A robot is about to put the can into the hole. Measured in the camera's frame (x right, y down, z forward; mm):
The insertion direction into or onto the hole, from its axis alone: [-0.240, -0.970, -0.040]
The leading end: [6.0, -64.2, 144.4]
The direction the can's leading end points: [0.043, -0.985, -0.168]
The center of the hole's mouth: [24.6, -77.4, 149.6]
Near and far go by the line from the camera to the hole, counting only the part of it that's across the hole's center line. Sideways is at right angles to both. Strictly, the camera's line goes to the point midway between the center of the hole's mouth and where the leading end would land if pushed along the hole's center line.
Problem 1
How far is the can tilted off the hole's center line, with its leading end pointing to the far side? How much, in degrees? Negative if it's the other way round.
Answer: -4
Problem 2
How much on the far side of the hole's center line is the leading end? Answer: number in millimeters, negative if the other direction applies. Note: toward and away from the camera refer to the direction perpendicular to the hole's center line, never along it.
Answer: -9.9
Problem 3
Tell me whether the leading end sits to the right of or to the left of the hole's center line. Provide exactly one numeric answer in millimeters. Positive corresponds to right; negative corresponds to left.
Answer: -19.6
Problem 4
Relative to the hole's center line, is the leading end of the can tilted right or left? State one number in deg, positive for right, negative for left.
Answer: 17
